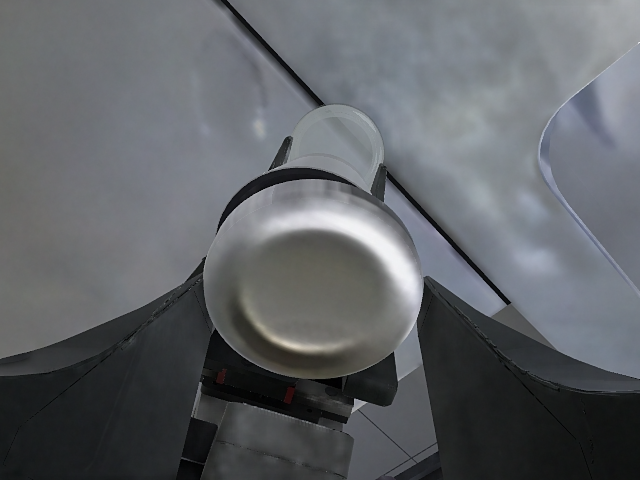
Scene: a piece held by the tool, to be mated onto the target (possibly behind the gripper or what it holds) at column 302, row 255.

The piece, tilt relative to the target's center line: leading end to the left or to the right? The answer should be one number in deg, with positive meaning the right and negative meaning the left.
-6
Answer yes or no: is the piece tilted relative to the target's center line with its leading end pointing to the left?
Yes
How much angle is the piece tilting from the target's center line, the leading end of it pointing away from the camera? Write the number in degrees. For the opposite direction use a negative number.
-5
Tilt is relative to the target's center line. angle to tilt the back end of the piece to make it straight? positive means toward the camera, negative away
+5°
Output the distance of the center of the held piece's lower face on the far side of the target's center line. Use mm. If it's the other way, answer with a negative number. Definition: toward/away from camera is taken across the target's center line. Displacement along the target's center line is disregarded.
-1.5
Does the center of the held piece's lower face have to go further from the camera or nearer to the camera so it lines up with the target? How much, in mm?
Further, 1.5 mm
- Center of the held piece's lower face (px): [313, 276]
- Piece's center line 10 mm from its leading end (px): [312, 295]
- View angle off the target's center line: 25°
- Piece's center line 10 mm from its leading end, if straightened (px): [310, 292]
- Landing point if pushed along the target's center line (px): [319, 255]
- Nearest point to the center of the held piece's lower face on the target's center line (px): [296, 276]
